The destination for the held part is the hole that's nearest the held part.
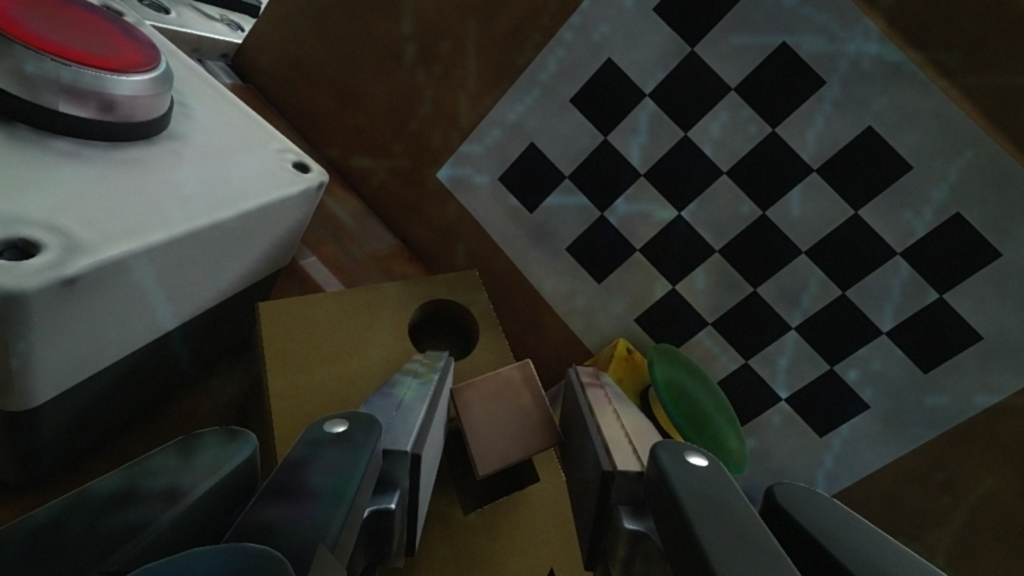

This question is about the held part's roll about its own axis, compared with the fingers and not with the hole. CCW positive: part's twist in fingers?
+26°
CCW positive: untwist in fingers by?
-26°
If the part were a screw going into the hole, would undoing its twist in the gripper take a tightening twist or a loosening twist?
It would take a tightening twist of 26 degrees.
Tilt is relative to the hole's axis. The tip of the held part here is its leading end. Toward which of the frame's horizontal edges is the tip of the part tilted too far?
Toward the top edge
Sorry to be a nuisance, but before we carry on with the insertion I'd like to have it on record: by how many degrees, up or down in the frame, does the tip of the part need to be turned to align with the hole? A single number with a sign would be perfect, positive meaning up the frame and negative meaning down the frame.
-8°
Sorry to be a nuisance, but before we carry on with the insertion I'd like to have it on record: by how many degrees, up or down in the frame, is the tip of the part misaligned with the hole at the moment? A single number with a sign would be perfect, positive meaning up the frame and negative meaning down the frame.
+8°
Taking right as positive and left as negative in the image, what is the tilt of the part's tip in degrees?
13°
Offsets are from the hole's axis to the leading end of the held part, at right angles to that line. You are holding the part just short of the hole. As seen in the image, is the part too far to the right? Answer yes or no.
Yes
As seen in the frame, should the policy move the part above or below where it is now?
Below
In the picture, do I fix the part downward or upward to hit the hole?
Fix it downward in the picture.
